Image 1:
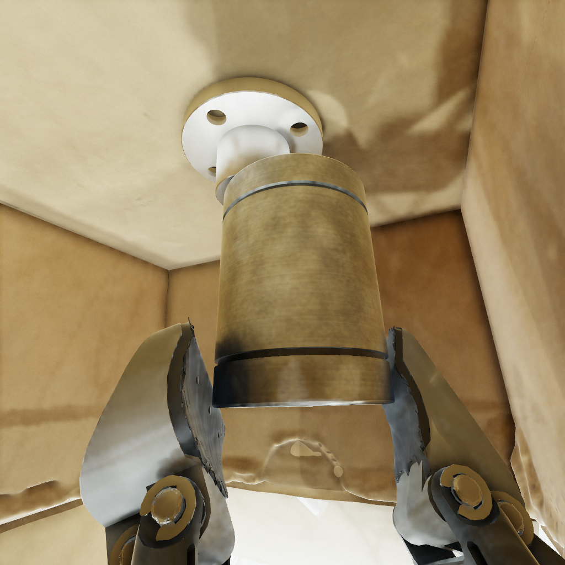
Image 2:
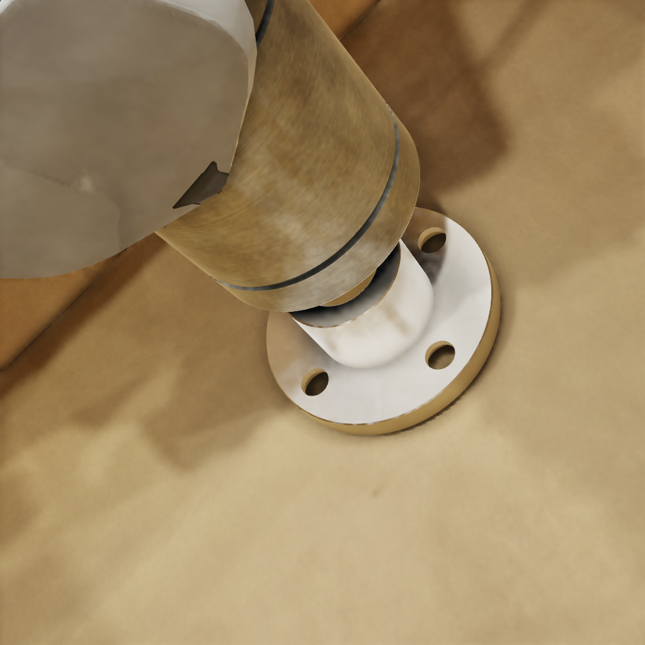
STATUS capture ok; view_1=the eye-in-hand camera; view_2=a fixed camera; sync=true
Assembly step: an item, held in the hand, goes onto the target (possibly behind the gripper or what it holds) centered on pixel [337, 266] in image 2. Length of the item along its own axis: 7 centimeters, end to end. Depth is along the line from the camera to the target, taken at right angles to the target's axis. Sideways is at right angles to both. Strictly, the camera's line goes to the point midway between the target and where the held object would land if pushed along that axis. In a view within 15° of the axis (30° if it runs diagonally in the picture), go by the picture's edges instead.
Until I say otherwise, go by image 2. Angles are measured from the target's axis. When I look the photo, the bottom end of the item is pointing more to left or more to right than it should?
right
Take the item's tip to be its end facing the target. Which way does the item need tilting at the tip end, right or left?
Left
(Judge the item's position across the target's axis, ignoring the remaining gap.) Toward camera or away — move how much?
14.5 mm toward the camera.
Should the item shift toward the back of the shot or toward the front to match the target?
Toward the front
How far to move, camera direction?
14.5 mm toward the camera.
